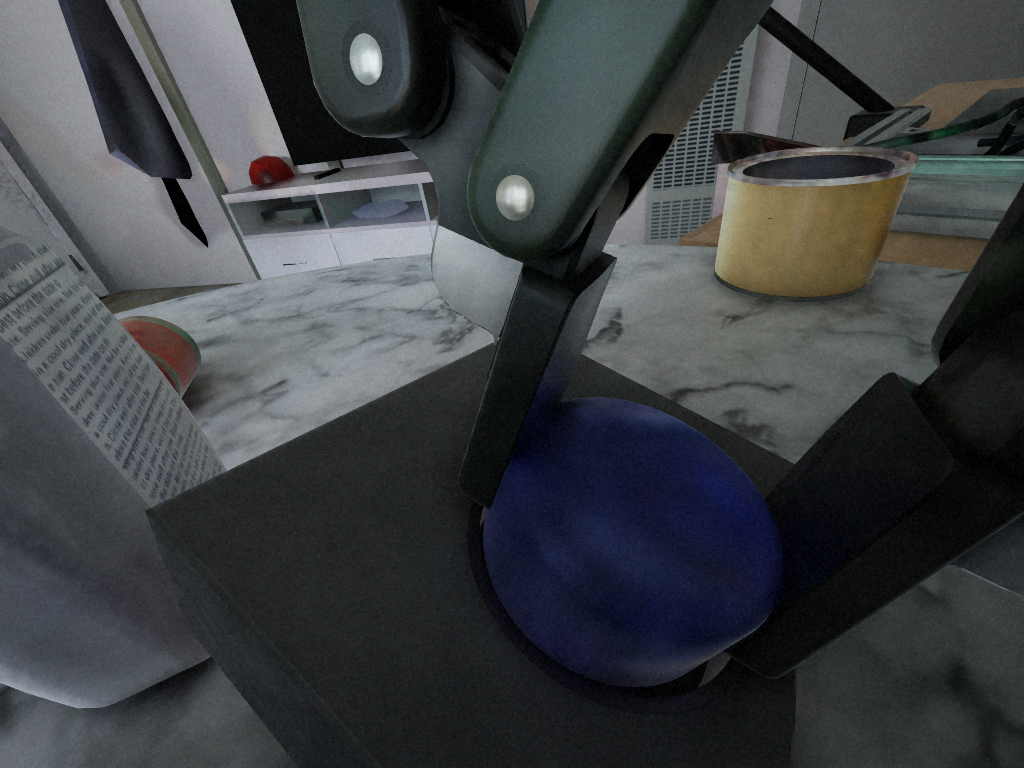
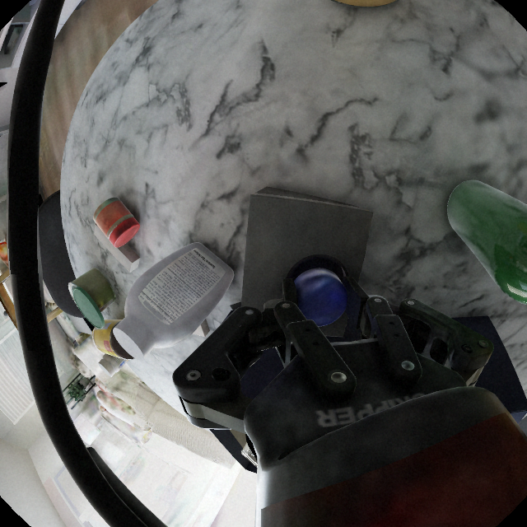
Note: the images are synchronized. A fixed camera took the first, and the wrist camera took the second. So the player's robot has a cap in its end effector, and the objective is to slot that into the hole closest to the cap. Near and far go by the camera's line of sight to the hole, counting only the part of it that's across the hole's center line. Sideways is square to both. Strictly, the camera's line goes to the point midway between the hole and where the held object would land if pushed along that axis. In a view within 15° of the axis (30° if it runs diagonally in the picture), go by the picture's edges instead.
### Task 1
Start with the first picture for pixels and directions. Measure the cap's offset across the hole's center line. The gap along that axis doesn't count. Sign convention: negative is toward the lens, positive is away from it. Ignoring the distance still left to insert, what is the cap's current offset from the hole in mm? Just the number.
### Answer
-4

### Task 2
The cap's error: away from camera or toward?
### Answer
Toward the camera.

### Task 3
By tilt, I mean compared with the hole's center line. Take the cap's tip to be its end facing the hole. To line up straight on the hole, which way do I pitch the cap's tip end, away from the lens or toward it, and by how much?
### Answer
Toward the lens, 3°

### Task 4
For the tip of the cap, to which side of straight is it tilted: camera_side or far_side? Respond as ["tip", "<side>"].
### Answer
["tip", "far_side"]

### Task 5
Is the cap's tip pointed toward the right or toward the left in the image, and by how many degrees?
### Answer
Toward the left, 3°

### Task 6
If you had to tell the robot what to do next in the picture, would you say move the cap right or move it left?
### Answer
I'd say move it right.

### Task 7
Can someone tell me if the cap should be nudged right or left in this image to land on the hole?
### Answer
It should be nudged right.
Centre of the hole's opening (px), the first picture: (609,545)
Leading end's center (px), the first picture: (602,547)
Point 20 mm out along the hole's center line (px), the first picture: (658,461)
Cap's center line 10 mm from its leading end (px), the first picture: (627,509)
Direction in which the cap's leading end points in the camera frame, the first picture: [-0.24, 0.76, 0.60]
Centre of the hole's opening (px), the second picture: (317,286)
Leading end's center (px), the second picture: (316,292)
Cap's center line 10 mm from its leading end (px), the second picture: (318,299)
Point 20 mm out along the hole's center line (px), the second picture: (321,298)
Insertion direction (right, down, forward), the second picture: [0.06, -0.32, 0.95]
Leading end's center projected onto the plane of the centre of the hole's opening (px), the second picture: (315,290)
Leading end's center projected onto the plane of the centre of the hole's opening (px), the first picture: (596,558)

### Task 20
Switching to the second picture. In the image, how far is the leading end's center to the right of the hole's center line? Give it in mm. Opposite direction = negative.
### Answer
-2

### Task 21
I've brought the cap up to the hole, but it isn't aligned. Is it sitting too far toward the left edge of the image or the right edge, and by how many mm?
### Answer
The left edge, 2 mm
